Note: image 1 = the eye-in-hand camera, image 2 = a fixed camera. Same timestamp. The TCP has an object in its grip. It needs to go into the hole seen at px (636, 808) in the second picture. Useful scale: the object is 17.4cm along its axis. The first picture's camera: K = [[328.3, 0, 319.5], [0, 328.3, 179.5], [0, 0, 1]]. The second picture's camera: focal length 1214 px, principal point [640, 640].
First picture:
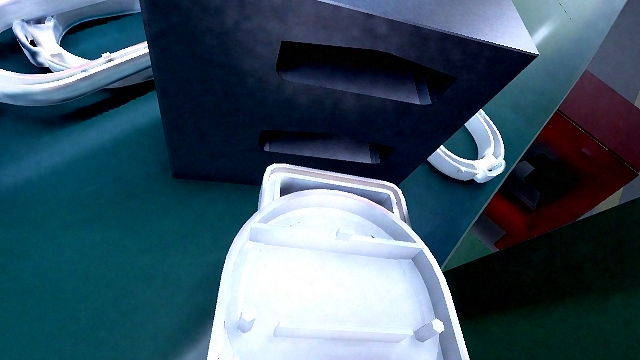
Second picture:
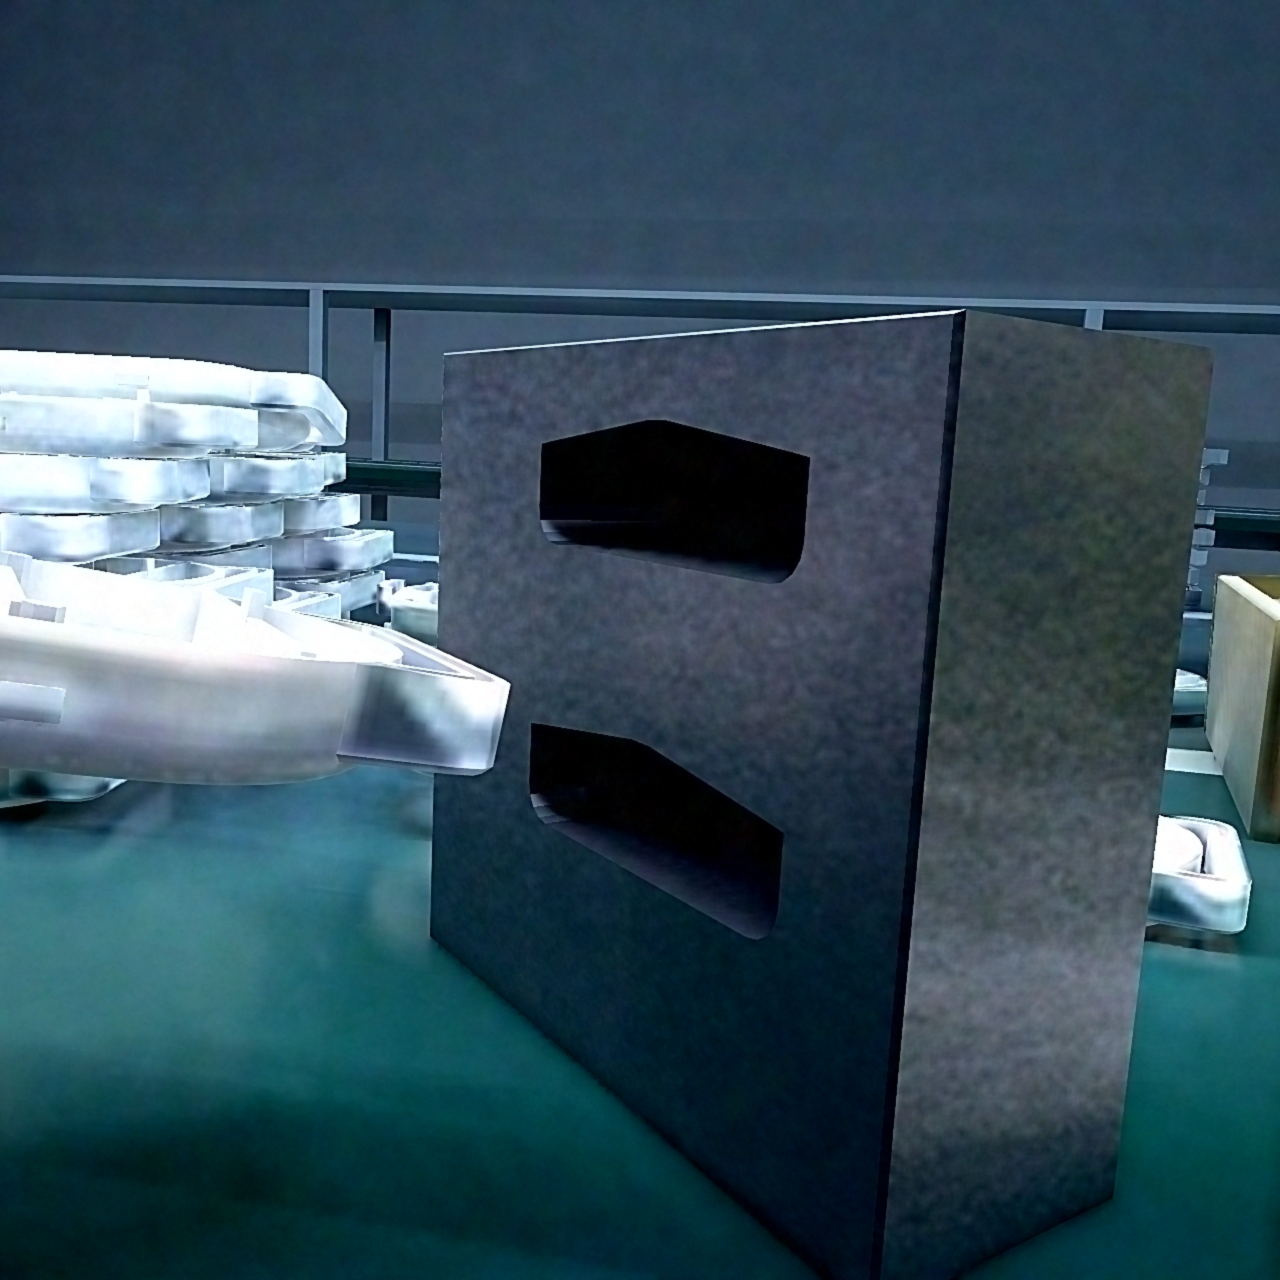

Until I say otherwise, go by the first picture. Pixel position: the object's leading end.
[331, 182]
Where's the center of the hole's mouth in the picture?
[328, 146]
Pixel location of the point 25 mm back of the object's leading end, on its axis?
[336, 245]
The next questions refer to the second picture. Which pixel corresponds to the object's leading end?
[439, 694]
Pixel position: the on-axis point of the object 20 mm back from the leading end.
[282, 671]
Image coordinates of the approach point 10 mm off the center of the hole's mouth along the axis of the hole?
[574, 818]
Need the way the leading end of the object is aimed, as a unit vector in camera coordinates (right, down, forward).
[0.84, 0.16, 0.51]
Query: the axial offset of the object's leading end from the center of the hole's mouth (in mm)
27.0
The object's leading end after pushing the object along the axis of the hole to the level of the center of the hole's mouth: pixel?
[618, 680]
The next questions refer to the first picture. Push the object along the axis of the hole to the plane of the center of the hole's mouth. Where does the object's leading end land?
[327, 121]
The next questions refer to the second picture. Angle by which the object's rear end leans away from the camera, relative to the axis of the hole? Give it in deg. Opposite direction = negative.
+1
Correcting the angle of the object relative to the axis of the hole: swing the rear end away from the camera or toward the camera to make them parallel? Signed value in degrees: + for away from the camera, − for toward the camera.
-1
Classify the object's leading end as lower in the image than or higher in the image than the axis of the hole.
Higher
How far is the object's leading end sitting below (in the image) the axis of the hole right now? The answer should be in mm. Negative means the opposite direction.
-17.8
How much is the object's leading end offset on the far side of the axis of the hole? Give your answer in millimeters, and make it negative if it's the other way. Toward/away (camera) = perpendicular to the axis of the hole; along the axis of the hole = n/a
+1.0
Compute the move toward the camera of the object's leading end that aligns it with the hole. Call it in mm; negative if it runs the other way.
+1.0
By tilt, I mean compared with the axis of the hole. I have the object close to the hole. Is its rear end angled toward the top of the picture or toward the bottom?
Top
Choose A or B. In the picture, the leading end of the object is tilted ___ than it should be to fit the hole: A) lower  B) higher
A
